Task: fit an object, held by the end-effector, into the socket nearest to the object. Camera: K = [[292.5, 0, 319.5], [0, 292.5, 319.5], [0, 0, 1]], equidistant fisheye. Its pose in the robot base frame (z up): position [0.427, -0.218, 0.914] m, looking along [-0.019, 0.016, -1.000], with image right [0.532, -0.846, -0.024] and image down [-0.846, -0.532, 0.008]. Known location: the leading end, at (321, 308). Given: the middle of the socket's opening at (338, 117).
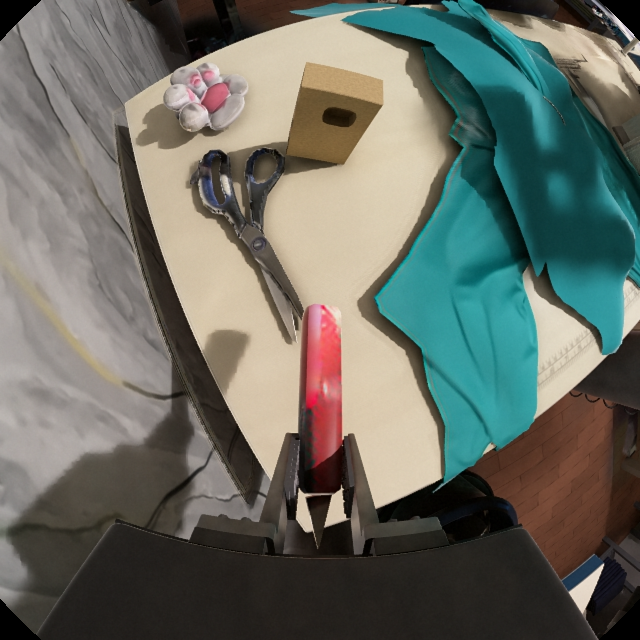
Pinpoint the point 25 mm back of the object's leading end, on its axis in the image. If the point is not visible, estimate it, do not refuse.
(321, 348)
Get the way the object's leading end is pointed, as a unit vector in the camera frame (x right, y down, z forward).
[0.01, -0.90, 0.43]
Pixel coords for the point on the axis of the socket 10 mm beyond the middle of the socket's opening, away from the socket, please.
(338, 128)
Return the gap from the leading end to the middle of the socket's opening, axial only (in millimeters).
133.5
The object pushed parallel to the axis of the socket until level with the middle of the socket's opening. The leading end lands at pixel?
(338, 120)
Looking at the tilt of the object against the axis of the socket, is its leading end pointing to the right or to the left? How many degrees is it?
4° left
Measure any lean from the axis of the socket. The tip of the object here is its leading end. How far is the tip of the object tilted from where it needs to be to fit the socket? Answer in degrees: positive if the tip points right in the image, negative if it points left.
-4°
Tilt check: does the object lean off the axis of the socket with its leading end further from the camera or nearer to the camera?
further
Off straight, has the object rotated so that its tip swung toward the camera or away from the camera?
Away from the camera
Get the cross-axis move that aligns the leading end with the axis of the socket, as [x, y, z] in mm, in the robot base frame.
[0.2, -0.4, 3.2]
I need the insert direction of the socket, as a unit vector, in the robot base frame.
[0.89, 0.46, 0.00]
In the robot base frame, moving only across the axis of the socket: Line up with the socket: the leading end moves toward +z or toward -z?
+z
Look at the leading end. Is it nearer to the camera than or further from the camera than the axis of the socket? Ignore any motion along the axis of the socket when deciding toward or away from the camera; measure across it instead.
further
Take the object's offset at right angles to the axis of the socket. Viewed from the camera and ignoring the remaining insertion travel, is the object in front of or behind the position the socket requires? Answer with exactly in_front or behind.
behind
